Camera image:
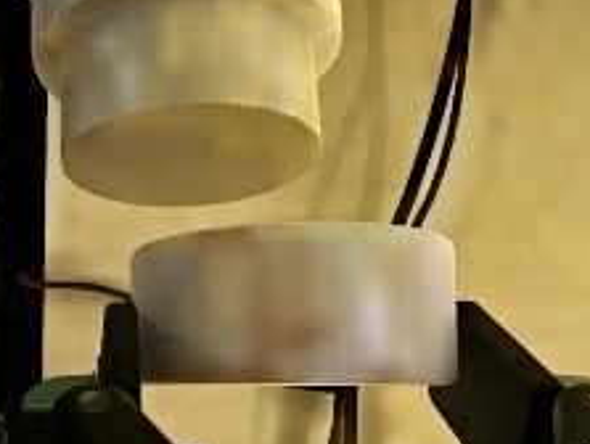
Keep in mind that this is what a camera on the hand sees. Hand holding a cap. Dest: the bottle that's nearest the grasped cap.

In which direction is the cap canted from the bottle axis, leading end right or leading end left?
Right
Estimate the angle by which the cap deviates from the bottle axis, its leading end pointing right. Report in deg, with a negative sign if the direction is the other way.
2.4
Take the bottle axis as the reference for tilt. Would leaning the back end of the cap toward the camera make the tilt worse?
No
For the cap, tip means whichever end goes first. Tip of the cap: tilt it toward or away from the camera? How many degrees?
Away, 7.1°
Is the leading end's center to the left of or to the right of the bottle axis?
Right
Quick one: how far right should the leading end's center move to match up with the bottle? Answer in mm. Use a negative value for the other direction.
-18.2
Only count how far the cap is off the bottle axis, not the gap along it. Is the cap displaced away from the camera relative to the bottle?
No
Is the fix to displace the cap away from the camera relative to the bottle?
Yes
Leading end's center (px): (284, 250)
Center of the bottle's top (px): (189, 163)
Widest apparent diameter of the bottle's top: 259 px
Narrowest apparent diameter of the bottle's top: 102 px
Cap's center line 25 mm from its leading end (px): (288, 376)
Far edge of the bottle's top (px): (198, 207)
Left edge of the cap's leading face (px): (131, 254)
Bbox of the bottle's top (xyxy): [61, 103, 319, 207]
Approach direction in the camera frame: [-0.01, -0.96, 0.28]
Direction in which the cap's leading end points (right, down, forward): [0.00, -0.99, 0.15]
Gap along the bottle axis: 21.9 mm
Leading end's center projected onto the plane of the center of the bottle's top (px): (276, 149)
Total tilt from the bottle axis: 7.5 deg
